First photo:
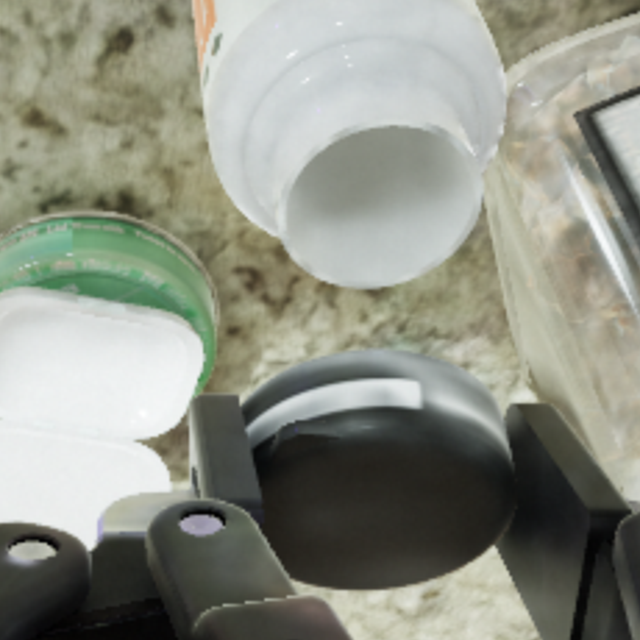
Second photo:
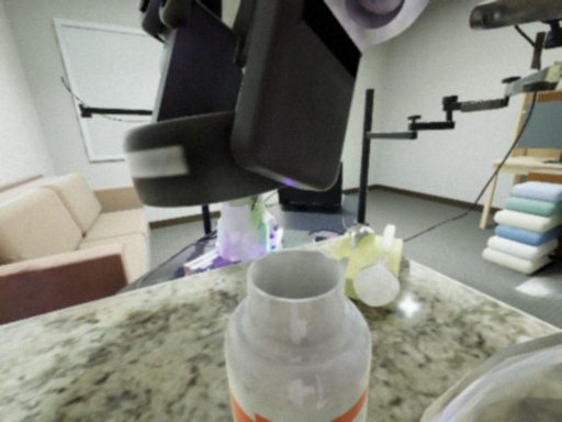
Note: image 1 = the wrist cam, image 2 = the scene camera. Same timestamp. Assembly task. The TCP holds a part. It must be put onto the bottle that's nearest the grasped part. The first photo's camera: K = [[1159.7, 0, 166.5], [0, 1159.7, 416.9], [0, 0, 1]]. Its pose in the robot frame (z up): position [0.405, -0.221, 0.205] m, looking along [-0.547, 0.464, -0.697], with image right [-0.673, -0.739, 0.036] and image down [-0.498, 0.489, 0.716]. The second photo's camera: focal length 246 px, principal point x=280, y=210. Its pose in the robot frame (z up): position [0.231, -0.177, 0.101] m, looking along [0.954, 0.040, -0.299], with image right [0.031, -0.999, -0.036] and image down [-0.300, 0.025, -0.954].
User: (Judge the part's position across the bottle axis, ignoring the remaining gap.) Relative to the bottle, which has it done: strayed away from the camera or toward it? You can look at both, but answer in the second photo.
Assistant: toward

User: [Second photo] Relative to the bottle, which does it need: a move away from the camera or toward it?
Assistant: away

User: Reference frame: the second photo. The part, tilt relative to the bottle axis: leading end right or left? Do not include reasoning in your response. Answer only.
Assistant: right

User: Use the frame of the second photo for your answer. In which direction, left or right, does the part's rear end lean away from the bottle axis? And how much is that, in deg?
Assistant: left, 6 degrees

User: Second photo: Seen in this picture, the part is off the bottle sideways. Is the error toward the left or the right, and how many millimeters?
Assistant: Toward the left, 17.3 mm

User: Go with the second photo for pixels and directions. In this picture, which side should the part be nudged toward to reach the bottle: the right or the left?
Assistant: It should be nudged toward the right.
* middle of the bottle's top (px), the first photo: x=379, y=208
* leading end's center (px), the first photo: x=363, y=440
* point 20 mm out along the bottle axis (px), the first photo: x=402, y=291
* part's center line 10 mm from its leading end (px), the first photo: x=368, y=495
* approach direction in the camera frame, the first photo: [-0.04, -0.72, 0.70]
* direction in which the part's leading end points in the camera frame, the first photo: [0.03, -0.77, 0.64]
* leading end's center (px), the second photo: x=228, y=182
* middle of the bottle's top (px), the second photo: x=295, y=270
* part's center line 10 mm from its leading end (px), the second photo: x=220, y=141
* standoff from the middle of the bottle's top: 31.3 mm
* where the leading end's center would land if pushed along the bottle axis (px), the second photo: x=239, y=290
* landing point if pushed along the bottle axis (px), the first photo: x=333, y=302
